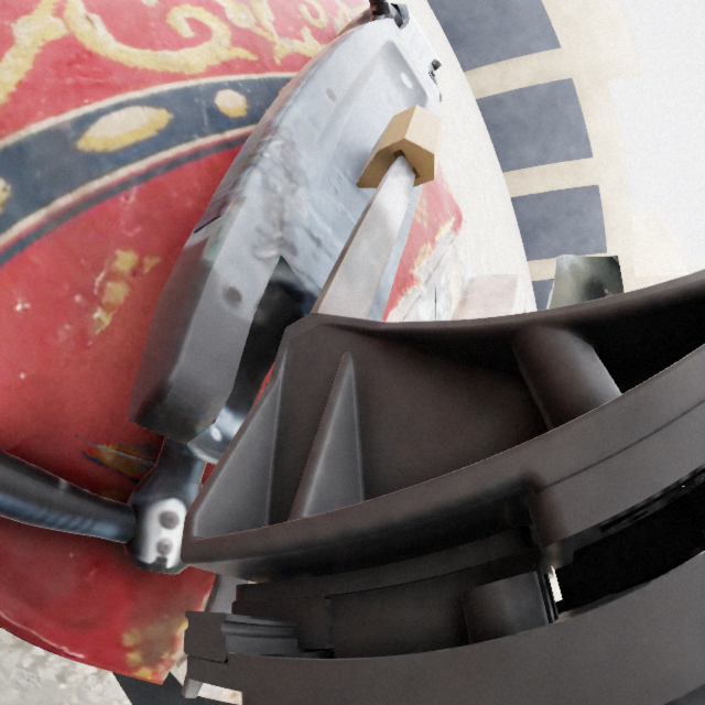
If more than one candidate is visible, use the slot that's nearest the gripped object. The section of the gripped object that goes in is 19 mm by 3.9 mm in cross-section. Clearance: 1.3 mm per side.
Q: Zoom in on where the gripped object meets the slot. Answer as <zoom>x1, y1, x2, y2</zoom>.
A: <zoom>310, 110, 460, 260</zoom>
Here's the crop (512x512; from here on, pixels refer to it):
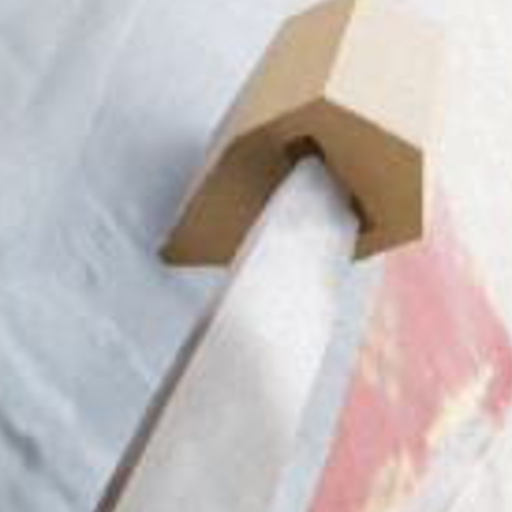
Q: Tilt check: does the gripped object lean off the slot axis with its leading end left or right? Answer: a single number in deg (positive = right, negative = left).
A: 4
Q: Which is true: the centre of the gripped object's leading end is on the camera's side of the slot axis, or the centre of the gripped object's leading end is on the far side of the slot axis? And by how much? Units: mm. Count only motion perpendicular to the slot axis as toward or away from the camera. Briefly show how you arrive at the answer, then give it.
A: Leading end at (332, 190), slot at (329, 187)
Gap along the axis ≈ 0.9 mm
Pushed straight in, it lands at (332, 187)
Its miss has a component of 0.9 px towards the camera
Scale that way ≈ 4.72 px/mm
Offset = 0.9 / 4.72 = 0.2 mm
=> 0.2 mm to the camera's side
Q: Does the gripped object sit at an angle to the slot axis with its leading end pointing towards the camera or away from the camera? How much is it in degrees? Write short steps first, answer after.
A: If it were straight, the gripped object would be seen about 35° from end-on
It's seen about 30° from end-on
Its back end leans 35 - 30 = 5° towards the camera, so its leading end points away from the camera
=> 5 deg away
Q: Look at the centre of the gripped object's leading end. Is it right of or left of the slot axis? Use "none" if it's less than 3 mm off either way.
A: none
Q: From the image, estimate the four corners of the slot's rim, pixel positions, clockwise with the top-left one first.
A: (278, 146), (310, 132), (379, 228), (347, 240)
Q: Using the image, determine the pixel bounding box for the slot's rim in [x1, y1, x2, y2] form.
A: [278, 132, 379, 240]
